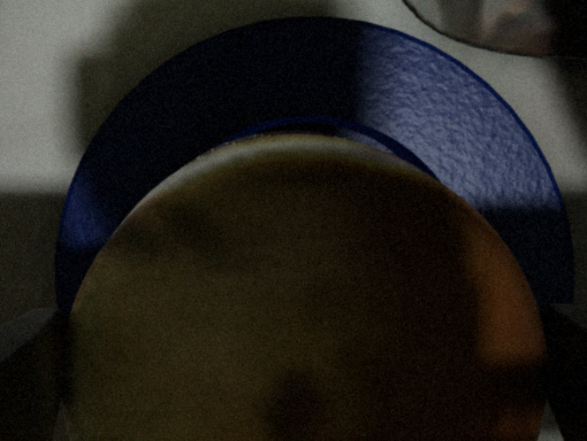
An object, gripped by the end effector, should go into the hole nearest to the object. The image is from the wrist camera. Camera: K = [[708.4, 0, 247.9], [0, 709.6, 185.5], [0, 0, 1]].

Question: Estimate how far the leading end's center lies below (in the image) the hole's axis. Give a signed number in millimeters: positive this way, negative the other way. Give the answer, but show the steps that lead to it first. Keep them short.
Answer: Leading end at (290, 302), hole at (307, 277)
Gap along the axis ≈ 18.7 mm
Pushed straight in, it lands at (291, 287)
Its miss has a component of 10.1 px toward the bottom of the picture
Scale that way ≈ 4.48 px/mm
Offset = 10.1 / 4.48 = 2.3 mm
Answer: 2.3
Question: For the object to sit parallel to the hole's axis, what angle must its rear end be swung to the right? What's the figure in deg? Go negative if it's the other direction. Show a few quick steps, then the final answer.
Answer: Leading end at (290, 302)
30 mm back along its center line: (300, 367)
If it were straight, that would be at (287, 339)
The difference has a component of 12.5 px to the right
At about 6.47 px/mm, that's 12.5 / 6.47 = 1.9 mm
Its rear end leans asin(1.9 / 30) = 4° that way, so its leading end points to the left
Answer: -4
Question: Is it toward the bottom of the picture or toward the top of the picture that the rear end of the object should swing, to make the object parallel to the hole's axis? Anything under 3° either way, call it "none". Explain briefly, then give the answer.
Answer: Leading end at (290, 302)
30 mm back along its center line: (300, 367)
If it were straight, that would be at (287, 339)
The difference has a component of 28.8 px toward the bottom of the picture
At about 6.43 px/mm, that's 28.8 / 6.43 = 4.5 mm
Its rear end leans asin(4.5 / 30) = 9° that way, so its leading end points toward the top of the picture
Answer: up
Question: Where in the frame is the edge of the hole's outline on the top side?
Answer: (308, 115)
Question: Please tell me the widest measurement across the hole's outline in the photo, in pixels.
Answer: 325
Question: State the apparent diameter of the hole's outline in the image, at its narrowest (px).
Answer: 319
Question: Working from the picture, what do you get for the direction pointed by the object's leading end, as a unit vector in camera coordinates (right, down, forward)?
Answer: [0.01, -0.17, 0.99]
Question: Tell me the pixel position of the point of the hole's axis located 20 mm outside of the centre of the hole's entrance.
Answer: (309, 292)
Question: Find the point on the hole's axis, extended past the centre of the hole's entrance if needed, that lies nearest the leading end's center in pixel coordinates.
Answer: (309, 291)
